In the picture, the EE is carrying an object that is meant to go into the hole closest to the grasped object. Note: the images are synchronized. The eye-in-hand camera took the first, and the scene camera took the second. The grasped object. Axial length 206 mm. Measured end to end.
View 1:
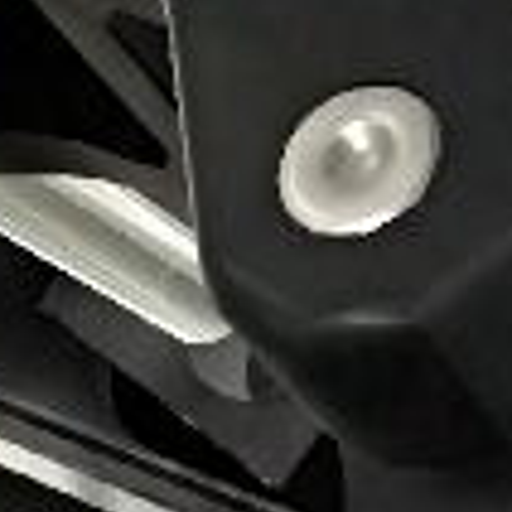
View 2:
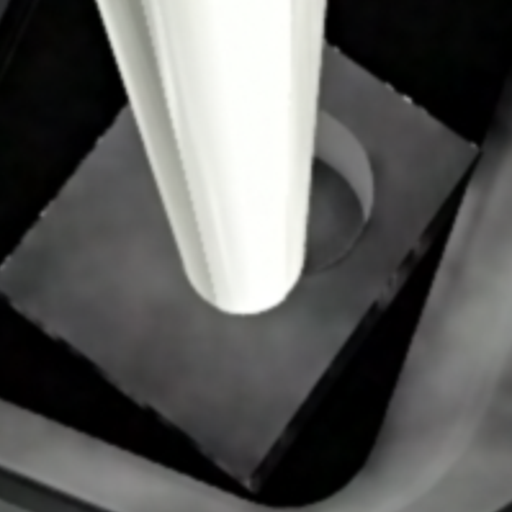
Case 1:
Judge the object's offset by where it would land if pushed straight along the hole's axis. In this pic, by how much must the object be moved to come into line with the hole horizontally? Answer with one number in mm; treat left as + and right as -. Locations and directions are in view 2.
-3.8 mm
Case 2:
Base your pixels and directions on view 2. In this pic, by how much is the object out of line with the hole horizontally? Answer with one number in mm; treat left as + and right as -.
+3.8 mm
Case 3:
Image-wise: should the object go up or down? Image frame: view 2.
Up
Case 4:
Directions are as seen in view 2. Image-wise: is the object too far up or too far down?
Too far down
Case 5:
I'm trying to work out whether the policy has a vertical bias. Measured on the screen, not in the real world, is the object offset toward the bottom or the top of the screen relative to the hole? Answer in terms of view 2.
Bottom
